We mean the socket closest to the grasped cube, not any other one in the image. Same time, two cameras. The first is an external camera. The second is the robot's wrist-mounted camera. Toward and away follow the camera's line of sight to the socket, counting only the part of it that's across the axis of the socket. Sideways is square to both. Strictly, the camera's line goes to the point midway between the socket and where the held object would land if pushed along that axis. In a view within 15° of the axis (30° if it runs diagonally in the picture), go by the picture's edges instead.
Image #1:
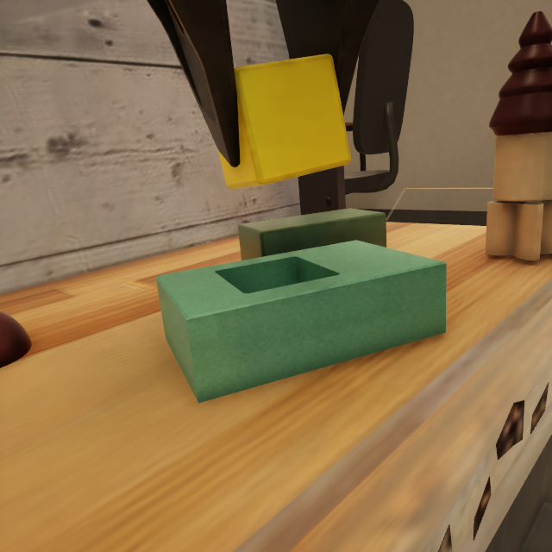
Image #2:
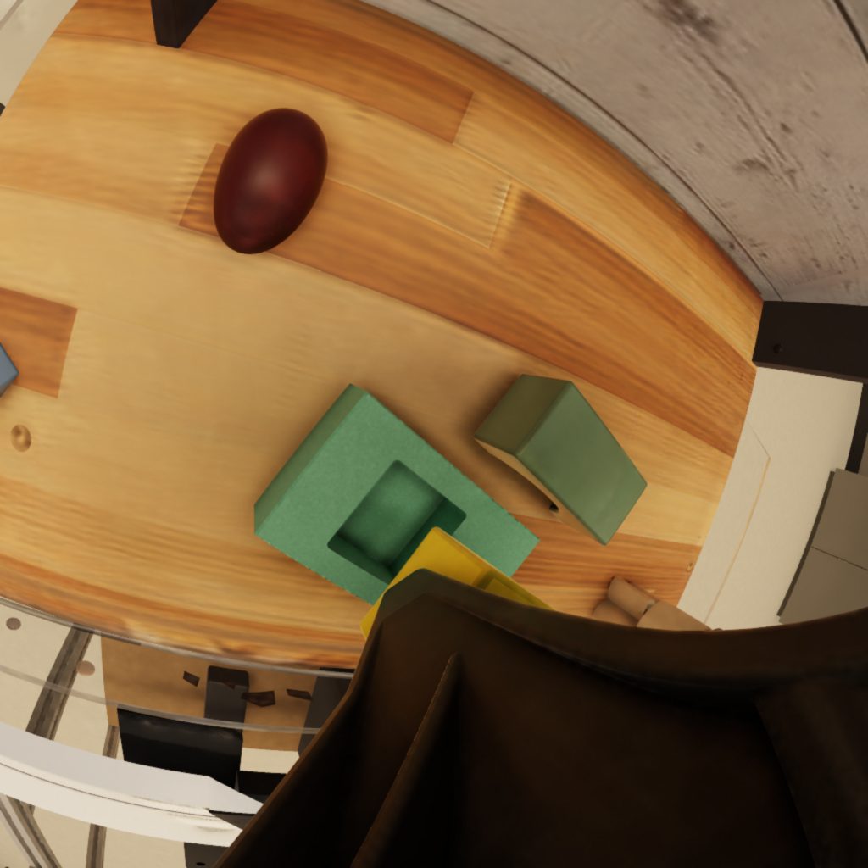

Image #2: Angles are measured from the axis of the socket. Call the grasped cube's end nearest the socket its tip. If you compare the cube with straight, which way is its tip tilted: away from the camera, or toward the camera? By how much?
Away from the camera, 7 degrees

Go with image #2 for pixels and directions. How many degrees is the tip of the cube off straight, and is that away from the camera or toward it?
7°, away from the camera

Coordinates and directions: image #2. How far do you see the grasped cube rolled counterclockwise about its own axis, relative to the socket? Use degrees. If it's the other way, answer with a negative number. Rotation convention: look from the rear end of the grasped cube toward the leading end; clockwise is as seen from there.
+1

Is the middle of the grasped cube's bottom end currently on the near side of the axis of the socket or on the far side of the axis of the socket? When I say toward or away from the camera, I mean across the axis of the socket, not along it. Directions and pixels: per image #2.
far side

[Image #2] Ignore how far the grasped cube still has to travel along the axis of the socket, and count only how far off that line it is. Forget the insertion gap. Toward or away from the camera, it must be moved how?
Toward the camera
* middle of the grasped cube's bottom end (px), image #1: x=286, y=177
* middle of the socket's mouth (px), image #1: x=273, y=272
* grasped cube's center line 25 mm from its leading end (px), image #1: x=267, y=89
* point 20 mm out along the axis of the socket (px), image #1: x=268, y=209
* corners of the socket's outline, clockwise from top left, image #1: x=213, y=271, x=295, y=256, x=341, y=274, x=244, y=294
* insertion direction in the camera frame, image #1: [0.09, 0.96, 0.26]
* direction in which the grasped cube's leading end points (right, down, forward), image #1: [0.22, 0.95, 0.23]
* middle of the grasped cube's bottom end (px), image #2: x=439, y=602
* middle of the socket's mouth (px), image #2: x=399, y=530
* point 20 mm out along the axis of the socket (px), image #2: x=424, y=561
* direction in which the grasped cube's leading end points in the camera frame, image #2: [-0.34, -0.07, 0.94]
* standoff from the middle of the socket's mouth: 29 mm
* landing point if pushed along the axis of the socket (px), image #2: x=401, y=551
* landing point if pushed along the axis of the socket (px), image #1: x=293, y=273
